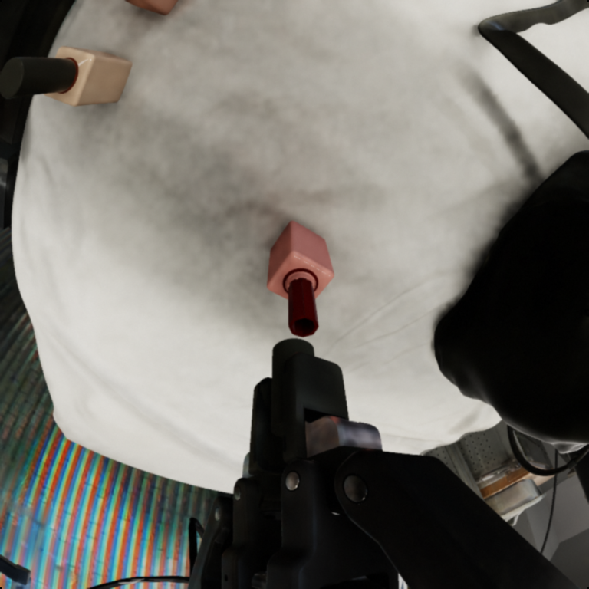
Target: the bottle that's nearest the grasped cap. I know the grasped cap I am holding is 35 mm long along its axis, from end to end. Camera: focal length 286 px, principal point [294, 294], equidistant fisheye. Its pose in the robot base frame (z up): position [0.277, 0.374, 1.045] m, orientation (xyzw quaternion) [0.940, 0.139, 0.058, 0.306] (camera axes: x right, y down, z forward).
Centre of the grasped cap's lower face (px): [293, 351]
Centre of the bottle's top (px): [303, 326]
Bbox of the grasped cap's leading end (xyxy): [272, 337, 313, 362]
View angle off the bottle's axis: 43 degrees
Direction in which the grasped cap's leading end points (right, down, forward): [-0.03, -0.66, 0.75]
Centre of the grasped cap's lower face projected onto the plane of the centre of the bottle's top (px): [292, 334]

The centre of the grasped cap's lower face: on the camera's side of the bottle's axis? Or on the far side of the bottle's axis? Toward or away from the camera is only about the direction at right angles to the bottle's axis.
Far side

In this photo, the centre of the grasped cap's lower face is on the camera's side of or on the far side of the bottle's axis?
Far side

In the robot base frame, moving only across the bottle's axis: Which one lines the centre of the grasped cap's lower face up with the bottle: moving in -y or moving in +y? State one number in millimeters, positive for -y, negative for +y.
-5.4

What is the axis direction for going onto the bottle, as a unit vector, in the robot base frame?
[0.00, 0.00, -1.00]

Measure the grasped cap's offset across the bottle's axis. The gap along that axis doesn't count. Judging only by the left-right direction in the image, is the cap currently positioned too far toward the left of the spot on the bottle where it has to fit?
Yes

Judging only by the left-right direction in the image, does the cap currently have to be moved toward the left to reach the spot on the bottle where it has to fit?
No

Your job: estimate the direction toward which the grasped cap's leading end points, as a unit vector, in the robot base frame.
[-0.03, 0.08, -1.00]

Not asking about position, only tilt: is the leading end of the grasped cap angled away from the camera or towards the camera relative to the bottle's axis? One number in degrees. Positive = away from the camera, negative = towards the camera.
-5

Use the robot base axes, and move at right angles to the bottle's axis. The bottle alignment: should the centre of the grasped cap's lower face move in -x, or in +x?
+x
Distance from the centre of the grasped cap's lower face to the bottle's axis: 6.2 mm
